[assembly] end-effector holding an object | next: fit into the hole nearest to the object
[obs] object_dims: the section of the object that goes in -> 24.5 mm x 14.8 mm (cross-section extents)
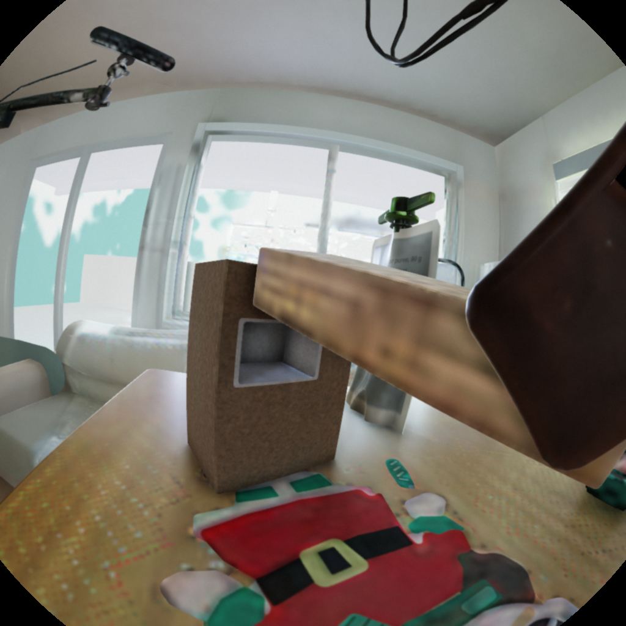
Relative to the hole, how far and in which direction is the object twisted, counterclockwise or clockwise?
It's twisted 6° counterclockwise.

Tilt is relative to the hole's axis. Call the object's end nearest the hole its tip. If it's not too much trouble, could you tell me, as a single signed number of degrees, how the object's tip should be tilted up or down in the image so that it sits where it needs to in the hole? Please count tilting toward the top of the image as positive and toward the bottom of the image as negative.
-9°

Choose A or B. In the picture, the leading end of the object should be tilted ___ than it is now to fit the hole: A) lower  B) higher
A

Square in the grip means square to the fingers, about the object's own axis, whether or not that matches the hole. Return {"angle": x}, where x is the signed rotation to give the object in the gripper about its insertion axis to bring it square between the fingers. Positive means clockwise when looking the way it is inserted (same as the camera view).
{"angle": 5}

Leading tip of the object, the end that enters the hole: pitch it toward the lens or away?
Away

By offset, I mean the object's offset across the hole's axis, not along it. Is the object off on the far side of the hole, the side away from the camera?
No

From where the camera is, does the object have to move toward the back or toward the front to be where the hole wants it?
back

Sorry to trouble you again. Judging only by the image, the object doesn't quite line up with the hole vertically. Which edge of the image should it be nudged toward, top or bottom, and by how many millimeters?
Bottom, 21 mm

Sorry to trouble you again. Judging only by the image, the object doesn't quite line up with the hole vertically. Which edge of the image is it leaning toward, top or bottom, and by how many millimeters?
Top, 21 mm

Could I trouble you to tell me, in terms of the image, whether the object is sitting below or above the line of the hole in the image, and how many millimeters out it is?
Above, 21 mm
